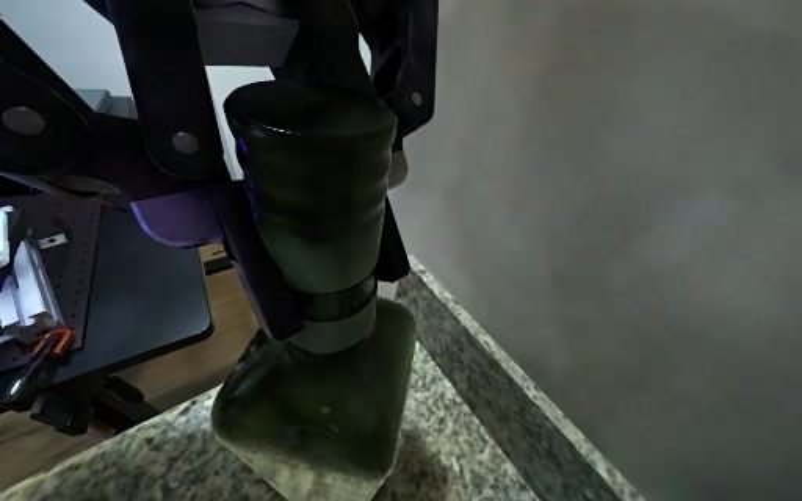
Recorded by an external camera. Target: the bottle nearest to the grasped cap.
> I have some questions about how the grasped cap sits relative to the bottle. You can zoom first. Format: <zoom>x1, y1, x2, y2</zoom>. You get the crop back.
<zoom>160, 60, 490, 390</zoom>
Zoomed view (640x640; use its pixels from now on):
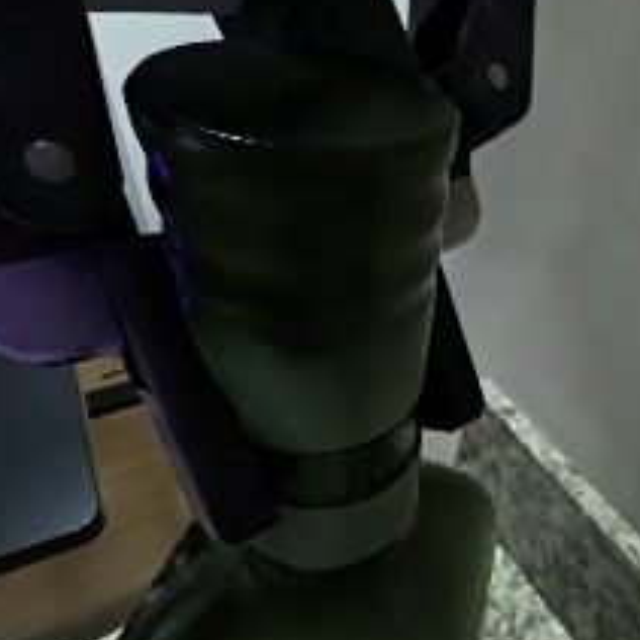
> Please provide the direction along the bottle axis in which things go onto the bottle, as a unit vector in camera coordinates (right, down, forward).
[-0.15, 0.72, 0.67]
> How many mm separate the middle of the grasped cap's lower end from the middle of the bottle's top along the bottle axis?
0.7 mm
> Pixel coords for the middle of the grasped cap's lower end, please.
(318, 367)
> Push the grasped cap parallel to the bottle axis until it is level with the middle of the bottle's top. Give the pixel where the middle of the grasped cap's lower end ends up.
(318, 371)
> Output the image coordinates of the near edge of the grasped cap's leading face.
(321, 452)
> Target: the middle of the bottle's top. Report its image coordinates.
(324, 378)
